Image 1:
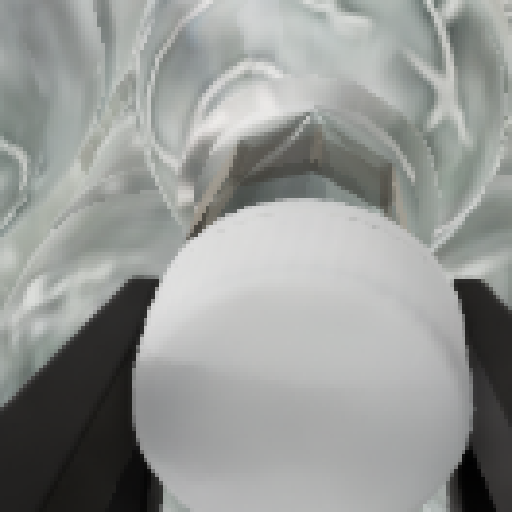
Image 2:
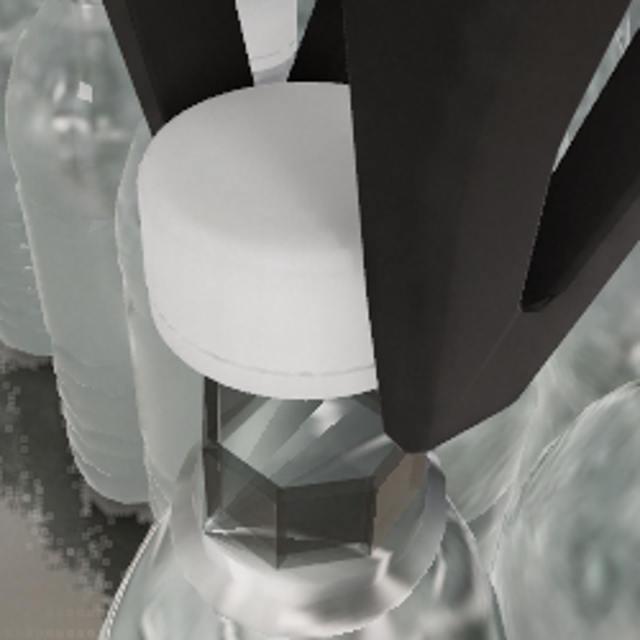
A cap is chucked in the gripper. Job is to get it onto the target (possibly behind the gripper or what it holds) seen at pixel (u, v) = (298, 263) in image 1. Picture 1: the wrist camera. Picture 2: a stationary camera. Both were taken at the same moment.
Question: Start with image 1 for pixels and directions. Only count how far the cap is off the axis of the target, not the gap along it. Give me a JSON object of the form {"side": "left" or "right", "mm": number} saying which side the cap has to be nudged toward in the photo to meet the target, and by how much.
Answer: {"side": "left", "mm": 1.8}
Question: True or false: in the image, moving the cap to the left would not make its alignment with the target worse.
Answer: True
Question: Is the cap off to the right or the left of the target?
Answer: It's off to the right.
